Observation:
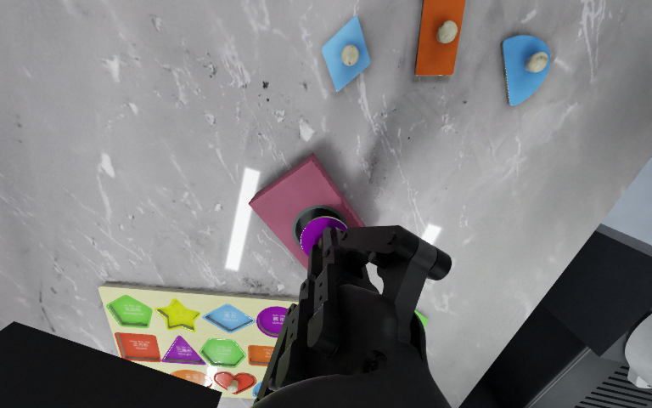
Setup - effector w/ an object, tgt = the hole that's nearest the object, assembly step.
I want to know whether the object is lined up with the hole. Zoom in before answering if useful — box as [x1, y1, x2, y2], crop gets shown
[260, 160, 390, 290]
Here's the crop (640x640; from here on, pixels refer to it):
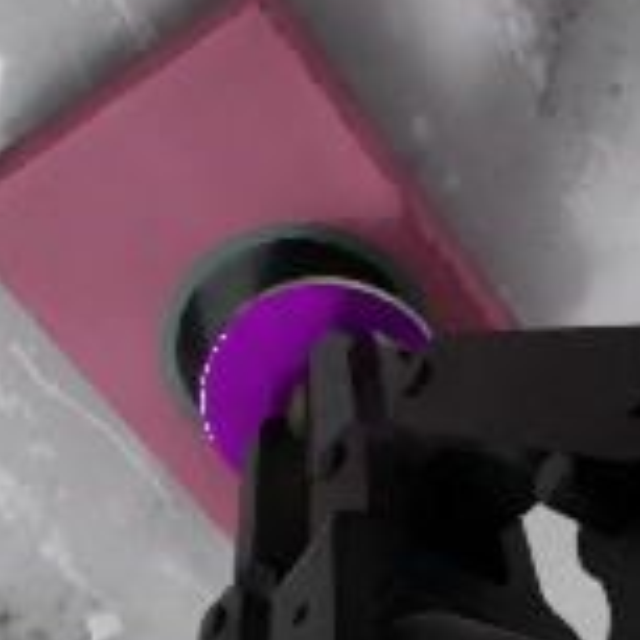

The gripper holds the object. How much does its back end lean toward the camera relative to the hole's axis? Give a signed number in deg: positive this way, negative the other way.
2

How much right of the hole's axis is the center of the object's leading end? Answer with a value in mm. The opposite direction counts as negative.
5

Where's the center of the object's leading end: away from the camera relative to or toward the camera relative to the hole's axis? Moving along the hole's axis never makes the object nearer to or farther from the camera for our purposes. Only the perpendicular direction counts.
away

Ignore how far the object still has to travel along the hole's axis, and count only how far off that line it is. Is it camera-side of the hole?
No.
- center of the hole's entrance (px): [296, 350]
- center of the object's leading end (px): [324, 390]
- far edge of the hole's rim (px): [295, 453]
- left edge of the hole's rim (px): [175, 348]
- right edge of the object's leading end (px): [448, 394]
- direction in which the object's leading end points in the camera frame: [0.02, -0.34, 0.94]
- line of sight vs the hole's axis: 29 deg
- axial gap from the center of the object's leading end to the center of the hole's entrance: 10 mm
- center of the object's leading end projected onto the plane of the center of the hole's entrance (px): [324, 360]
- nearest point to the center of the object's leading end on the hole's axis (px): [295, 379]
